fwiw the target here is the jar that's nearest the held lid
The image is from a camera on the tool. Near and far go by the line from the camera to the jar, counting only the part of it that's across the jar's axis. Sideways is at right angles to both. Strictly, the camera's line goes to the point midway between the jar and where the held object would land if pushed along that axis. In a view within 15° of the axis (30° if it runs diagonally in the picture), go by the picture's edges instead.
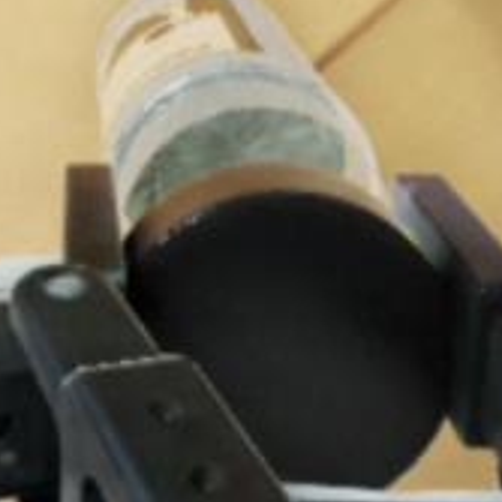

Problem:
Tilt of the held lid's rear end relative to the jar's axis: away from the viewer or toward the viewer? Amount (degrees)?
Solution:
toward, 2°
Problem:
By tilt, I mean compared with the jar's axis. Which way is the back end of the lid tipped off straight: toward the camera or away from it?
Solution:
The back end is tipped toward the camera.
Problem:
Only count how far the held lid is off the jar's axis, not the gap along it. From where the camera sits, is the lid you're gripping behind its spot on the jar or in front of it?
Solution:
Behind
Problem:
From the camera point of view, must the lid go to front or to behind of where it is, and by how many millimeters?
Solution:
To front, 5 mm
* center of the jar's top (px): (242, 200)
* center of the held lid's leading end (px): (265, 317)
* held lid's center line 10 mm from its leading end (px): (278, 353)
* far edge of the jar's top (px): (284, 320)
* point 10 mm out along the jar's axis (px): (252, 226)
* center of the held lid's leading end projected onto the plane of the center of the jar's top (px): (237, 235)
